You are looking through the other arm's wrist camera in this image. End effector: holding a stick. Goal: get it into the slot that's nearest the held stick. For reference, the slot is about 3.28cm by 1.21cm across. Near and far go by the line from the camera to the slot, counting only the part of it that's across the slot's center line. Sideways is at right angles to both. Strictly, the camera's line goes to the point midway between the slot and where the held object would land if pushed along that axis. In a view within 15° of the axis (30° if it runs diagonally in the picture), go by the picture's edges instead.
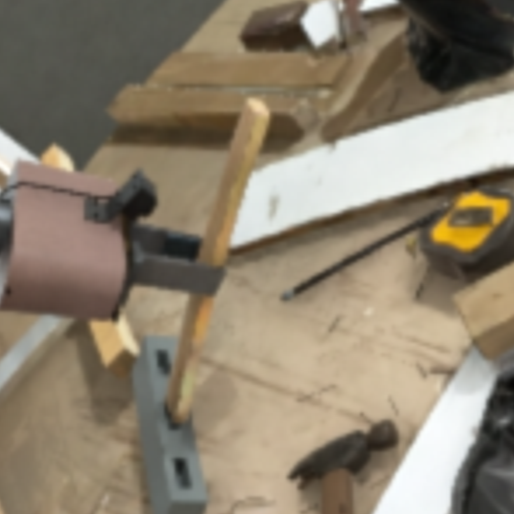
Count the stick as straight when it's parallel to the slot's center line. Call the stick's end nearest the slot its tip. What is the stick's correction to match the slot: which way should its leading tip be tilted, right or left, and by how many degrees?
Left, 8 degrees
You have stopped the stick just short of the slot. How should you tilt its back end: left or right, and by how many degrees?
Right, 8°
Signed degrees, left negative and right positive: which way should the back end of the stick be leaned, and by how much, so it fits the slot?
+8°
